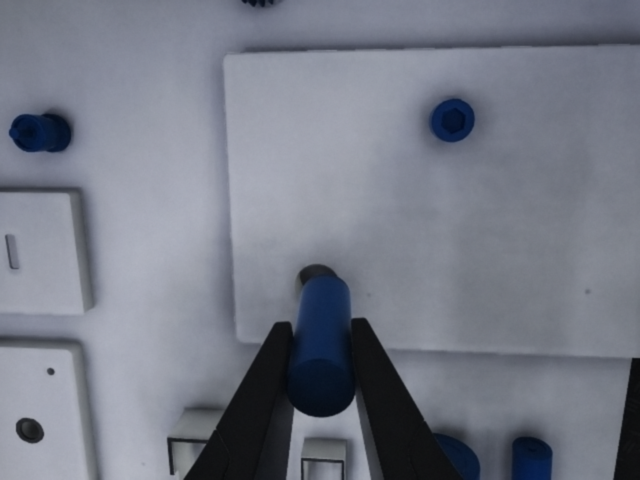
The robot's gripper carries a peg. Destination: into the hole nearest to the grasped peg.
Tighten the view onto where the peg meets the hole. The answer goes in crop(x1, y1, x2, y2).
crop(280, 190, 480, 390)
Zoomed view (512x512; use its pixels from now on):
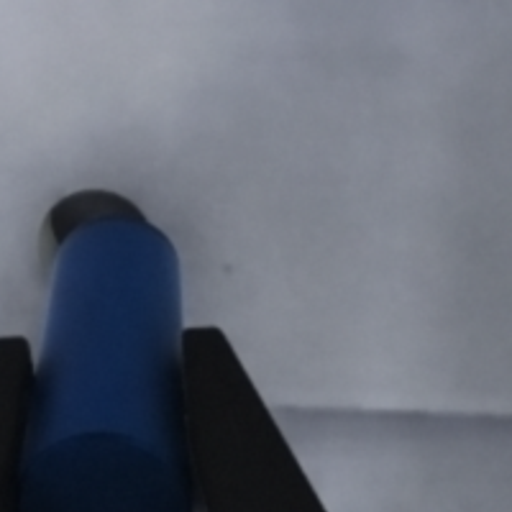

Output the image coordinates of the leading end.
(117,271)

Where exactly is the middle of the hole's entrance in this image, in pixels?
(95,246)

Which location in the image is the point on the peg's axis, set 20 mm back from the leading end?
(112,350)

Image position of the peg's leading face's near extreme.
(134,215)

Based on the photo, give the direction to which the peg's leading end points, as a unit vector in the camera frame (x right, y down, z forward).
[0.04, -0.33, 0.94]

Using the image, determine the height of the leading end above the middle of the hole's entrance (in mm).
21

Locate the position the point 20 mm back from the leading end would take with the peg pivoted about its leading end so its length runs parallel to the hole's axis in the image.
(101,332)

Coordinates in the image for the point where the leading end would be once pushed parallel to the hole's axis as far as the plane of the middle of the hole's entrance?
(129,222)

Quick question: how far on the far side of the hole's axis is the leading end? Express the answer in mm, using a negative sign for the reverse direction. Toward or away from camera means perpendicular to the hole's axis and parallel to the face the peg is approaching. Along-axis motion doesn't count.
-5

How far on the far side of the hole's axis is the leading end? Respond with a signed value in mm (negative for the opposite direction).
-5

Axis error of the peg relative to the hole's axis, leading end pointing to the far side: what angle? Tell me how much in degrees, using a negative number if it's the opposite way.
-5.0

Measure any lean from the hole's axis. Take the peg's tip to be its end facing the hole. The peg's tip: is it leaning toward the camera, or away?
toward
